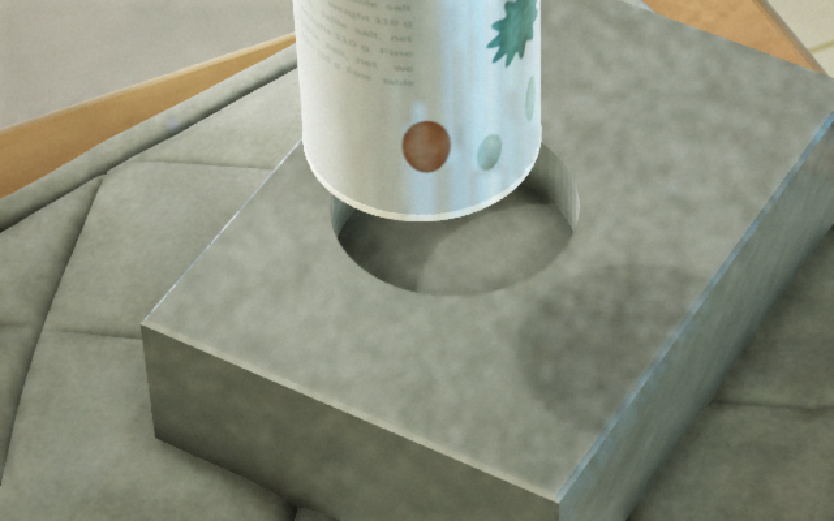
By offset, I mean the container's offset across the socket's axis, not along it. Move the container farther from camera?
Yes
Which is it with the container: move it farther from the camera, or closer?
Move it farther from the camera, 12.9 mm.
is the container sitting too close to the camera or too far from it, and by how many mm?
too close to the camera, 12.9 mm
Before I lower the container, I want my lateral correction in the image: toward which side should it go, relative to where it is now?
The right.
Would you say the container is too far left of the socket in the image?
Yes
